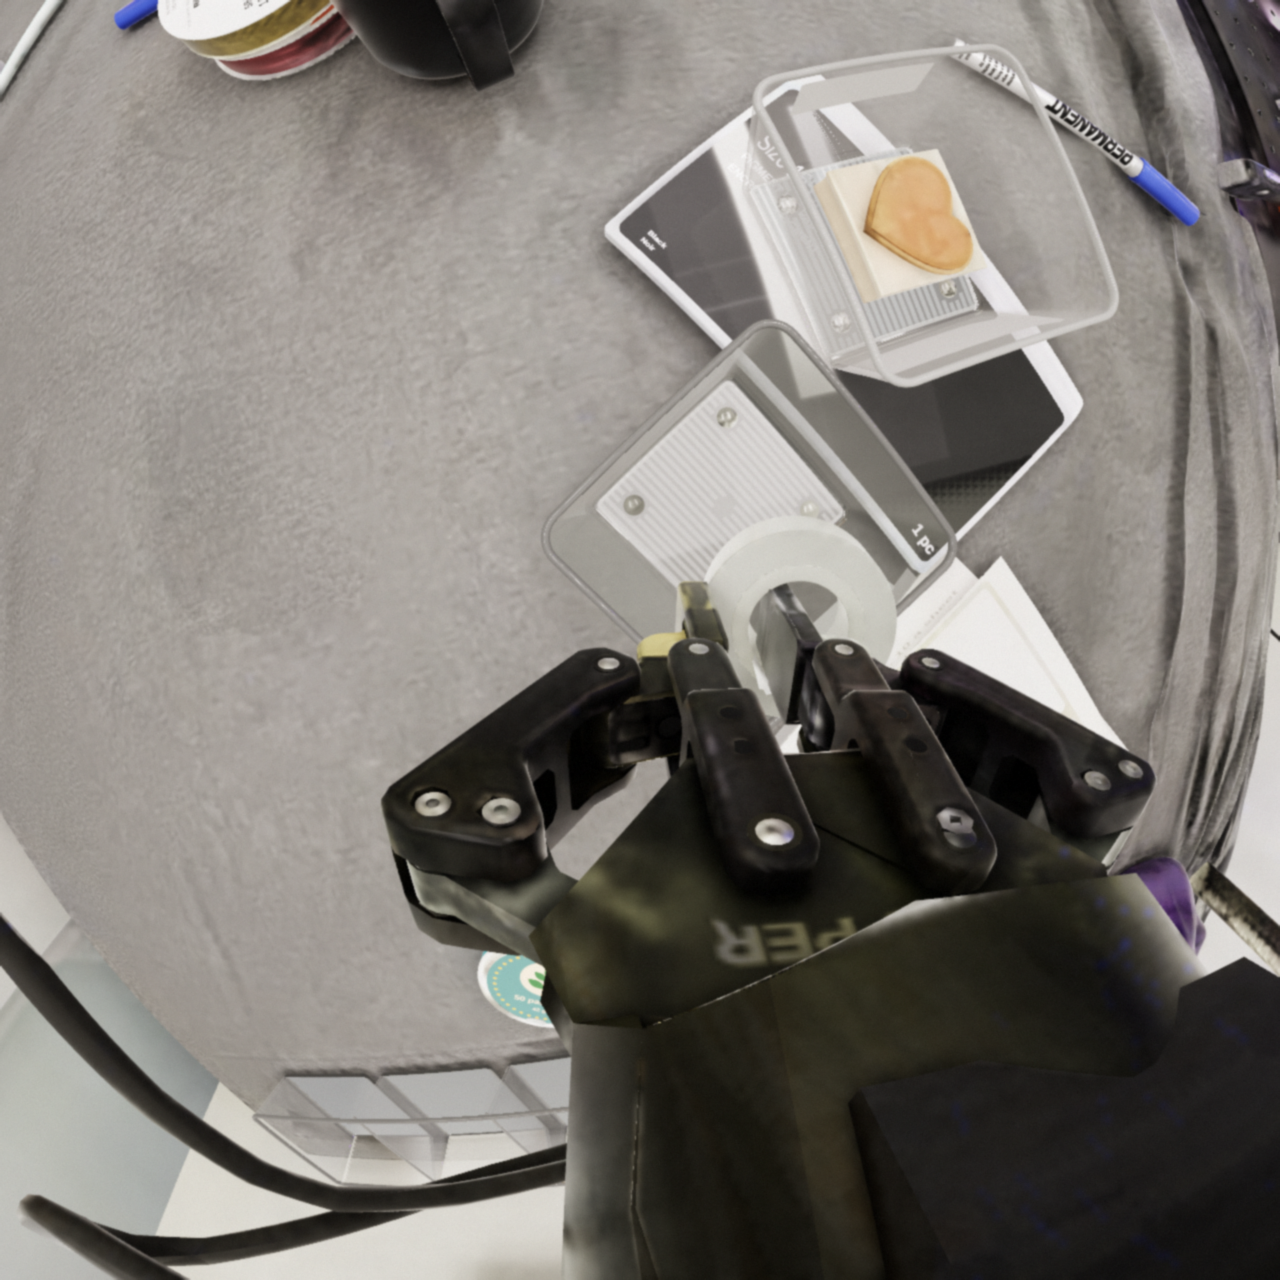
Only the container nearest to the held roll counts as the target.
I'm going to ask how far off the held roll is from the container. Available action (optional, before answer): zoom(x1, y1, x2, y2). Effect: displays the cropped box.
zoom(410, 150, 1150, 890)
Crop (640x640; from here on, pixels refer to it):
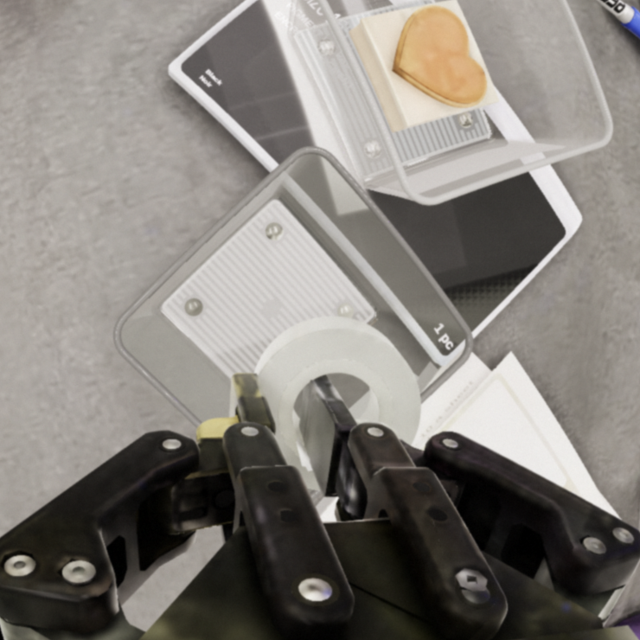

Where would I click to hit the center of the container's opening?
x=306, y=338

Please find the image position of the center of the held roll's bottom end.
x=330, y=394

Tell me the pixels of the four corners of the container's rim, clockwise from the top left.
x=109, y=336, x=314, y=142, x=476, y=346, x=292, y=512

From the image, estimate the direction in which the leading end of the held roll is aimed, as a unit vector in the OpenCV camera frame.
[0.13, -0.38, 0.91]

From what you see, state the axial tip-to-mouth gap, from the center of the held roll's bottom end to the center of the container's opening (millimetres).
10.5

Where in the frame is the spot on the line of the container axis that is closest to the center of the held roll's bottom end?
x=314, y=344

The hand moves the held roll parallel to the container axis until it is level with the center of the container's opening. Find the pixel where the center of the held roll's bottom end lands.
x=323, y=386

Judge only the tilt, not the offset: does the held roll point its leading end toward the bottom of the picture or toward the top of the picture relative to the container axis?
up

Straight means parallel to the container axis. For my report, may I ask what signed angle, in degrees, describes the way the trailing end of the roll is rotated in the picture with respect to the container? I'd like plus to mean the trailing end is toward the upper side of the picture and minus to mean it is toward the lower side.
-3°

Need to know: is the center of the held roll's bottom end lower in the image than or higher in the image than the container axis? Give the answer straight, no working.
lower

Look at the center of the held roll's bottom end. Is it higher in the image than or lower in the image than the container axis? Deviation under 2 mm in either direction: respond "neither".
lower
